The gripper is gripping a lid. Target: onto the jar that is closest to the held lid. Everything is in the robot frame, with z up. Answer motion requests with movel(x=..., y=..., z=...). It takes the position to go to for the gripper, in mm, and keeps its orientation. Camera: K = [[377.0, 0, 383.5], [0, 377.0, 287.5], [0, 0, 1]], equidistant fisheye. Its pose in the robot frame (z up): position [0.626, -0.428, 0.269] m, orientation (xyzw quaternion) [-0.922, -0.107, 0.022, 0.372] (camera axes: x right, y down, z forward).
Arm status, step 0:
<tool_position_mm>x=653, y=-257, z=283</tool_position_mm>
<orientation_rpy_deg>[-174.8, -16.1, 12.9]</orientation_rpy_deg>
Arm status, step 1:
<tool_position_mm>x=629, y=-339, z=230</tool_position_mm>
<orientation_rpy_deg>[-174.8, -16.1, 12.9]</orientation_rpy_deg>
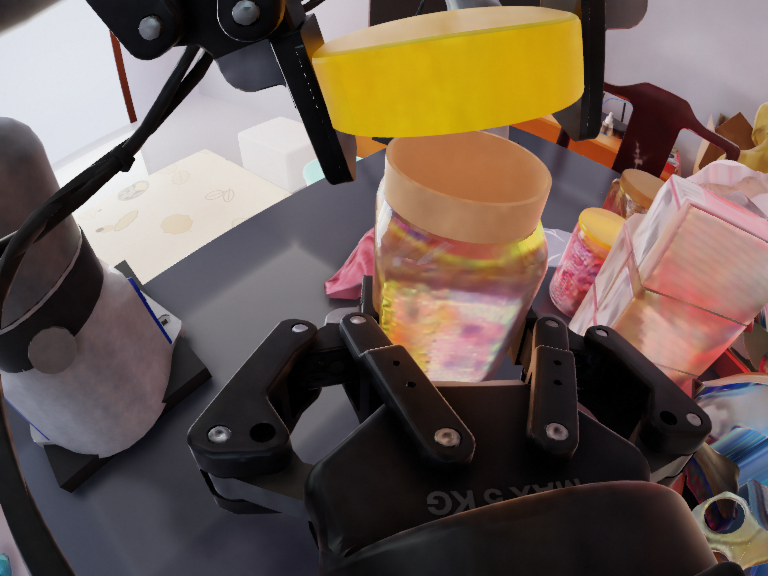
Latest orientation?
[-174.8, -16.1, 12.9]

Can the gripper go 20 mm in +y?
movel(x=629, y=-319, z=230)

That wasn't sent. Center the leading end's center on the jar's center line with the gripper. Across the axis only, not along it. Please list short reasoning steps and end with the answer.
Now at x=629, y=-339, z=230
Move by x=8, y=24, z=0
x: 629 + 8 = 637
y: -339 + 24 = -315
z: 230 + 0 = 230
Final answer: movel(x=637, y=-315, z=230)
